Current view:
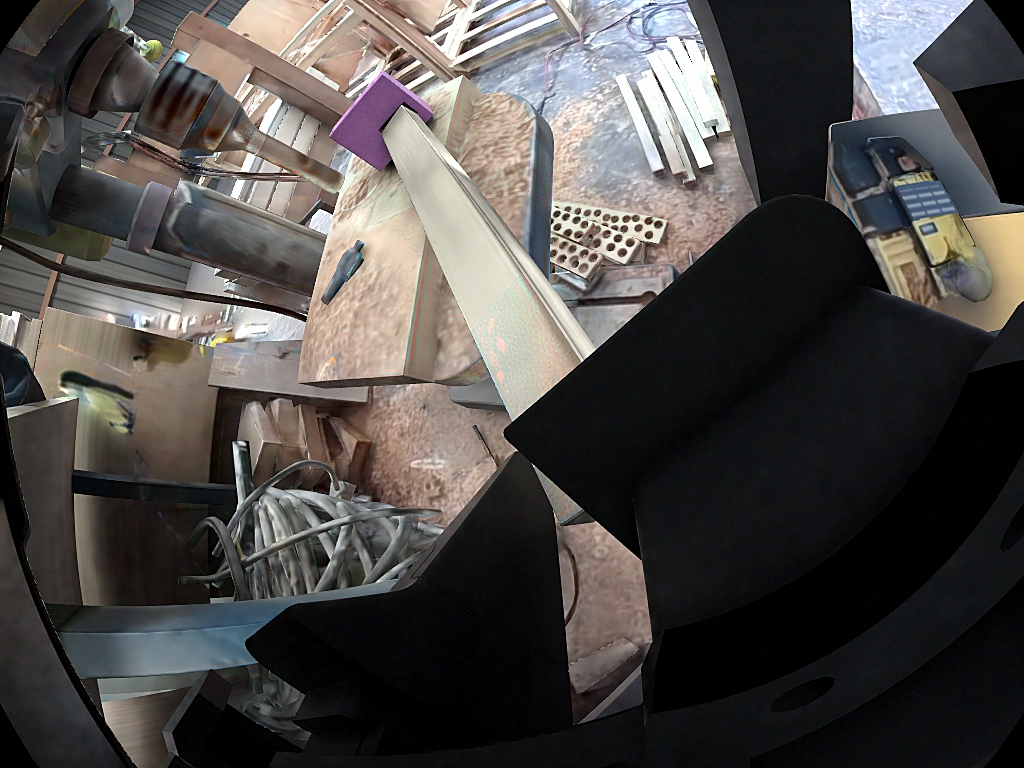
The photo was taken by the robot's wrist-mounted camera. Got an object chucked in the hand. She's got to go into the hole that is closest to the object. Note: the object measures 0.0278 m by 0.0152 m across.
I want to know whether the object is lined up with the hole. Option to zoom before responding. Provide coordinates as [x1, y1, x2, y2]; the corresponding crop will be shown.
[350, 60, 450, 160]
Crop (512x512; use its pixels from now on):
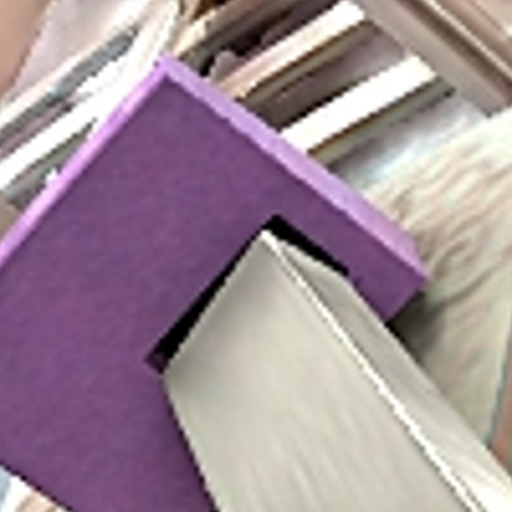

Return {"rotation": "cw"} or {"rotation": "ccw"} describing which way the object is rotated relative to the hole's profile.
{"rotation": "ccw"}

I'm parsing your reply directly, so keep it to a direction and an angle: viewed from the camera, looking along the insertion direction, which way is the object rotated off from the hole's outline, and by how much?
counterclockwise 7°

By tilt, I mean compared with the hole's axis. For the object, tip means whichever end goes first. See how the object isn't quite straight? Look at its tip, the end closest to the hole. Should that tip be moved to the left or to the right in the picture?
Right

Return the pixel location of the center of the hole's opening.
[252, 319]

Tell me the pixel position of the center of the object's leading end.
[250, 326]

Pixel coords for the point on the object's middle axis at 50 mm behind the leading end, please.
[306, 416]

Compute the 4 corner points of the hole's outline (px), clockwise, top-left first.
[276, 213], [363, 281], [230, 424], [142, 360]

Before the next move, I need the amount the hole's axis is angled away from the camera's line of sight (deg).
15 degrees

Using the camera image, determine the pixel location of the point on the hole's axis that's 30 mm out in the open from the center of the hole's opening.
[258, 371]

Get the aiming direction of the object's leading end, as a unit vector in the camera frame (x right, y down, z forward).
[-0.37, -0.74, 0.56]

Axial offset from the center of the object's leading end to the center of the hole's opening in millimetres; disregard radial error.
Hard to tell when looking along the axis: about 0 to 24 mm. A side view would help.

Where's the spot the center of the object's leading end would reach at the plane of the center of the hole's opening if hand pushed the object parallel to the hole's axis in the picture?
[249, 321]
